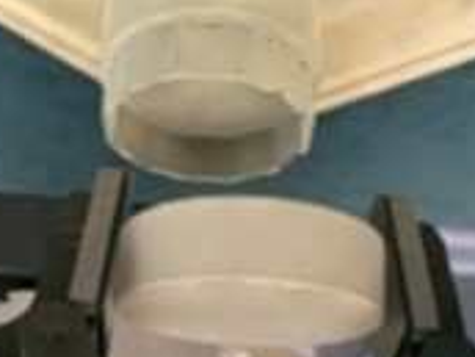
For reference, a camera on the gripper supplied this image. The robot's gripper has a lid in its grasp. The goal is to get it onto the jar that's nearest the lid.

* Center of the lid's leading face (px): x=252, y=243
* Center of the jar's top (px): x=207, y=133
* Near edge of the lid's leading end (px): x=258, y=194
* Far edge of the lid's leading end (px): x=247, y=279
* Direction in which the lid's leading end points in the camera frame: [0.07, -0.95, 0.30]
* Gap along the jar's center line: 0.028 m
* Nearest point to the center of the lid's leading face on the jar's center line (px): x=201, y=248
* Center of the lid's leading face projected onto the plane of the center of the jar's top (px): x=255, y=126
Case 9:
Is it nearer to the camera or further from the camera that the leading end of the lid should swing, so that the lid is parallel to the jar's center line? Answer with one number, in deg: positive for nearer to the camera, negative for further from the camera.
-5
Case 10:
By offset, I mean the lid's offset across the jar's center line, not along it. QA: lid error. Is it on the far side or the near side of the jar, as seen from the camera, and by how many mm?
Near side, 4 mm
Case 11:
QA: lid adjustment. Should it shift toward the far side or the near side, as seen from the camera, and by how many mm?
Far side, 4 mm
